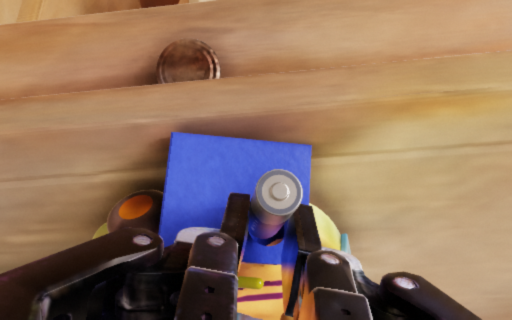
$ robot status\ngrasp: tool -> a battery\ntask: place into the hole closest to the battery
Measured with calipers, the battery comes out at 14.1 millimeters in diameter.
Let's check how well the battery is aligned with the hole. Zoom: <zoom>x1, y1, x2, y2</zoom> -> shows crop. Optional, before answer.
<zoom>200, 180, 310, 290</zoom>
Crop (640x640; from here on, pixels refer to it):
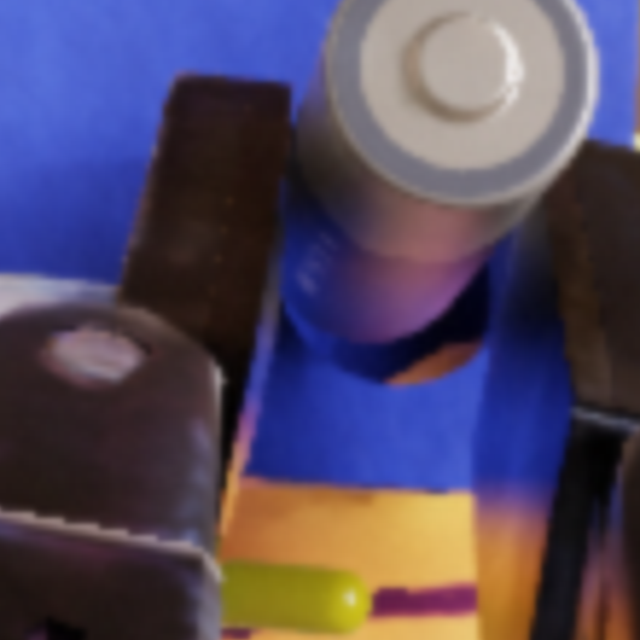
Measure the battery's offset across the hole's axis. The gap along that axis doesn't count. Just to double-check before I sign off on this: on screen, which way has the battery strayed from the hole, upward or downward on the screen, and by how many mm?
Upward, 2 mm
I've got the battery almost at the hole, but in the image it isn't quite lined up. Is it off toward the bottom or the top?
top
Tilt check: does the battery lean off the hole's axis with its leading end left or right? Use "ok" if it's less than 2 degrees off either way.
ok
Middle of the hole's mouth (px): (397,263)
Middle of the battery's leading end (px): (366,236)
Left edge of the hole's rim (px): (276,262)
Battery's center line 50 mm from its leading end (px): (463,65)
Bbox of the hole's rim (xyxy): [277, 145, 516, 384]
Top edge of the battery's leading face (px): (365,132)
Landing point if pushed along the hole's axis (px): (364,240)
